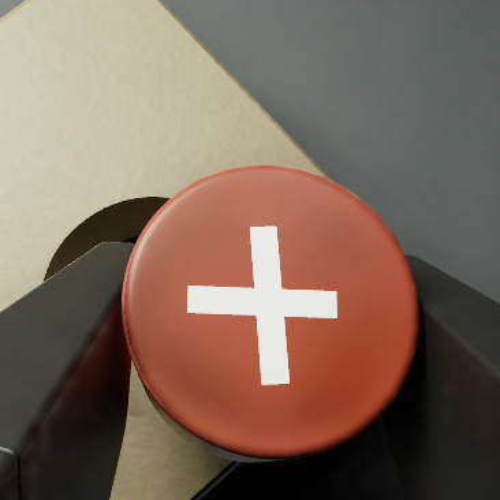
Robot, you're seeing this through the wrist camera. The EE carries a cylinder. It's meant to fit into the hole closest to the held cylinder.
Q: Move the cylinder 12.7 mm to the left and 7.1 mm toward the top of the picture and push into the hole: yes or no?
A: No. Swing the cylinder's rear end 3 degrees to the left, pivoting on its bottom. Then make that move, and guide it straight in.
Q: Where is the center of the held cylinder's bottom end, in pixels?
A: [247, 346]
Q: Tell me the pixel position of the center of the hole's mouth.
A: [152, 303]
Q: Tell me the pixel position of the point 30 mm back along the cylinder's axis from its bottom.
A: [275, 302]
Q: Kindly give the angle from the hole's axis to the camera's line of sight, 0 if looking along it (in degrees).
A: 12 degrees
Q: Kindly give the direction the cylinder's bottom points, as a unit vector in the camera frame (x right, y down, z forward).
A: [-0.04, 0.32, 0.95]
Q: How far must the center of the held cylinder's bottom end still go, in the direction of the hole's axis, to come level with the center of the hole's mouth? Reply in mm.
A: Hard to tell from nearly end-on: about 0 to 12 mm. A look from the side would help.
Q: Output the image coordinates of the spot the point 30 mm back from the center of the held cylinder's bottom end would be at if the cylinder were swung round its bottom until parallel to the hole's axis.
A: [257, 298]
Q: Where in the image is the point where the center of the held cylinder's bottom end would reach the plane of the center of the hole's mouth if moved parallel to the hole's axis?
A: [245, 354]
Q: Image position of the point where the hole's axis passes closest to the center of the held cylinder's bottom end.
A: [149, 292]
